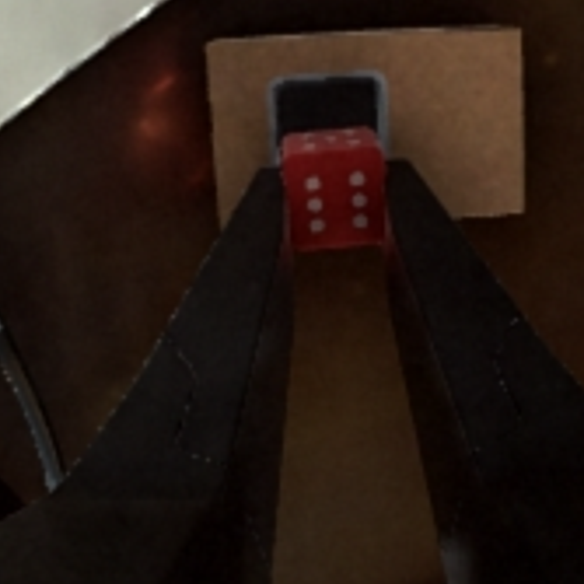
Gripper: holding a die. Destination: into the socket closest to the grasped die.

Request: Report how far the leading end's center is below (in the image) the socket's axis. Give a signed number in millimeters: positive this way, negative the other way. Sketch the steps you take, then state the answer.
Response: Leading end at (331, 173), socket at (329, 132)
Gap along the axis ≈ 1.7 mm
Pushed straight in, it lands at (330, 171)
Its miss has a component of 38.4 px down in the image
Scale that way ≈ 6.41 px/mm
Offset = 38.4 / 6.41 = 6.0 mm
Final answer: 6.0

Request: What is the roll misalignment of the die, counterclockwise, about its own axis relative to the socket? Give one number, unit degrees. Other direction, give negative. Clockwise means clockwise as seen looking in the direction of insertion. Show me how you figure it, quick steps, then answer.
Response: Across its leading end, its midline runs from (285, 178) to (377, 169)
Matched to the socket, that would run from (285, 176) to (377, 170)
So it's rolled about 2° counterclockwise
Final answer: 2

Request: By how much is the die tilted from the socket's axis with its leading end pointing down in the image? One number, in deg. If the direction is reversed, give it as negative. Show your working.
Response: Leading end at (331, 173)
10 mm back along its center line: (335, 193)
If it were straight, that would be at (334, 188)
The difference has a component of 5.6 px down in the image
At about 6.96 px/mm, that's 5.6 / 6.96 = 0.8 mm
Its tail end leans asin(0.8 / 10) = 5° that way, so its leading end points up in the image
Final answer: -5

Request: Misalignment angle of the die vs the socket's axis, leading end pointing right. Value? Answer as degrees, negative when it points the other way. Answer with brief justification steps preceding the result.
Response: Leading end at (331, 173)
10 mm back along its center line: (335, 193)
If it were straight, that would be at (334, 188)
The difference has a component of 0.5 px right
At about 7.13 px/mm, that's 0.5 / 7.13 = 0.1 mm
Its tail end leans asin(0.1 / 10) = 1° that way, so its leading end points left
Final answer: -1

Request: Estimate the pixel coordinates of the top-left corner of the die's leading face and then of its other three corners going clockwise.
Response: (280, 133), (373, 124), (380, 212), (290, 221)

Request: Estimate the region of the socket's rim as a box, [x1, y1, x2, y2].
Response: [271, 75, 385, 189]

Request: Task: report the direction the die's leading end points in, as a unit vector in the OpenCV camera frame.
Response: [-0.07, -0.27, 0.96]

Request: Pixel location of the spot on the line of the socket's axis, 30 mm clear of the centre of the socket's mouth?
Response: (341, 172)
